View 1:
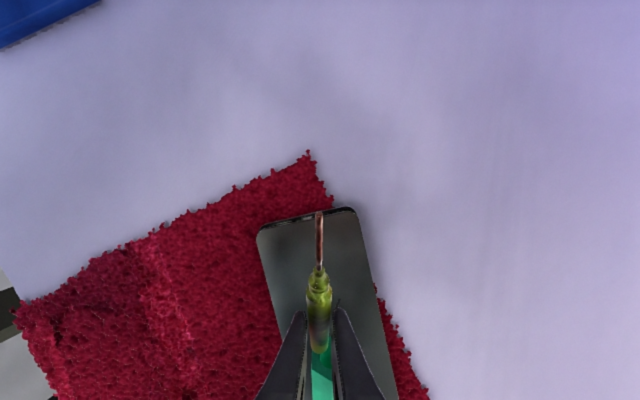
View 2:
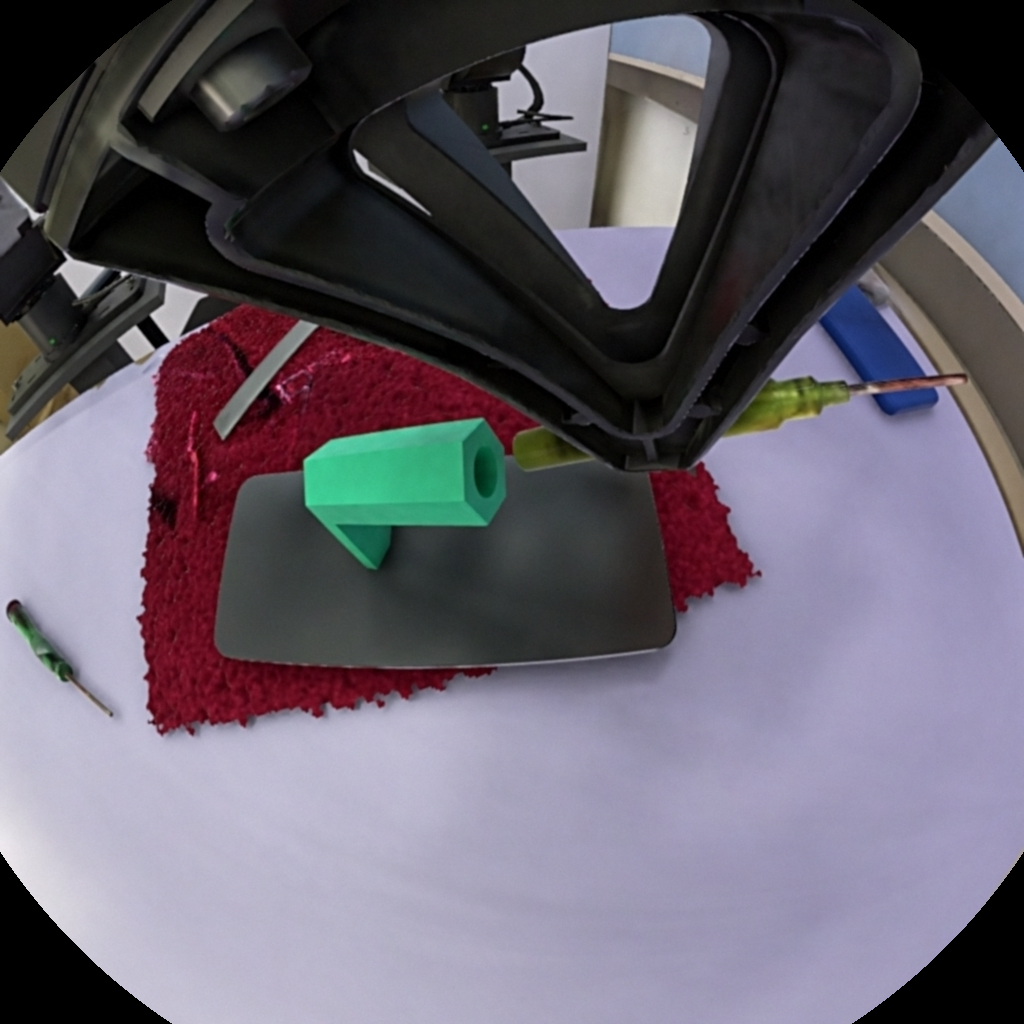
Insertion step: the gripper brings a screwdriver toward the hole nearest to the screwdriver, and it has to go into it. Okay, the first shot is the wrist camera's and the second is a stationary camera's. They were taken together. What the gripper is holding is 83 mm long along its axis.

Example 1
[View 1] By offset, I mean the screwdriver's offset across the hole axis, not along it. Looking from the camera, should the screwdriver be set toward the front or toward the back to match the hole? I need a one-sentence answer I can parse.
It should be set toward the front.
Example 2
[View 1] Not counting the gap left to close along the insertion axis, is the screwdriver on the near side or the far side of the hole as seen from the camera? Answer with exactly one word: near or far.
far
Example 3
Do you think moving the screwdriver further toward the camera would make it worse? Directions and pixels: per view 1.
No
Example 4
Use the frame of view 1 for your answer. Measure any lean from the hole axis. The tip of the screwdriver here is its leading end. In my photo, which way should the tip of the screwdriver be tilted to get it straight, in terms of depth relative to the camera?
Toward the camera
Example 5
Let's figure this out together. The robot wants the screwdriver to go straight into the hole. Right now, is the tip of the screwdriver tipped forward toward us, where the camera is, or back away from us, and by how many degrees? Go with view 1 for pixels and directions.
Back away from us, 14 degrees.
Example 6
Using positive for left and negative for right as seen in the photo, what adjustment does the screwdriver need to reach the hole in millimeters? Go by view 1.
-5 mm
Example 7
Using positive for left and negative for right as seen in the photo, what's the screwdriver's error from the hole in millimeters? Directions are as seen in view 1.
+5 mm
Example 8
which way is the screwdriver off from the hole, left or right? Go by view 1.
left
